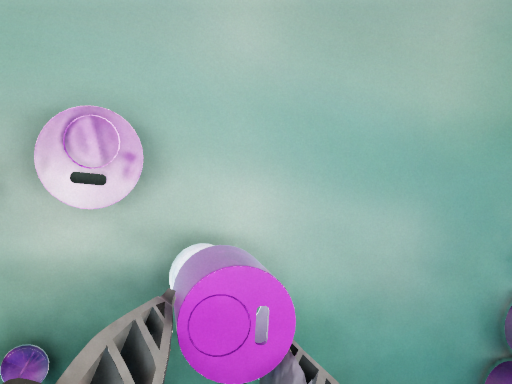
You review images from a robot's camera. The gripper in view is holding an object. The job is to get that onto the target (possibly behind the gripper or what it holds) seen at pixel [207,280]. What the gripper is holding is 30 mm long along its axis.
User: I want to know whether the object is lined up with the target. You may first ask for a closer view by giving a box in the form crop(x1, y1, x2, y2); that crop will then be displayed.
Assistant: crop(140, 190, 300, 350)
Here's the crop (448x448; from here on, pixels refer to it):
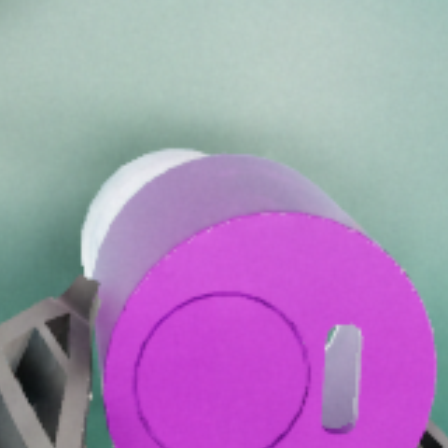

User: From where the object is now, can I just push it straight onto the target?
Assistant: No. Swing the object's tail end 8 deg right, pivoting on its leading end. Shift the object 1.5 mm right and 1.1 mm toward the bottom of the picture. Then guide it straight on.

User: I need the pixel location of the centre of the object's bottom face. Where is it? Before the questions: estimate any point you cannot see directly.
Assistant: x=227, y=285

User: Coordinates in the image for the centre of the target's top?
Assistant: x=188, y=253

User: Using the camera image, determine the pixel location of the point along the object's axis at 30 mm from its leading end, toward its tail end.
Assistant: x=274, y=379

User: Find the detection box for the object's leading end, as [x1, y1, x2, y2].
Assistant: [92, 153, 356, 417]

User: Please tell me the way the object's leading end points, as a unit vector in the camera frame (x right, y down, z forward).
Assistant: [-0.20, -0.05, 0.98]

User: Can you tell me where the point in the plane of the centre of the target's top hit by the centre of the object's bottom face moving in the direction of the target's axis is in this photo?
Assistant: x=175, y=244
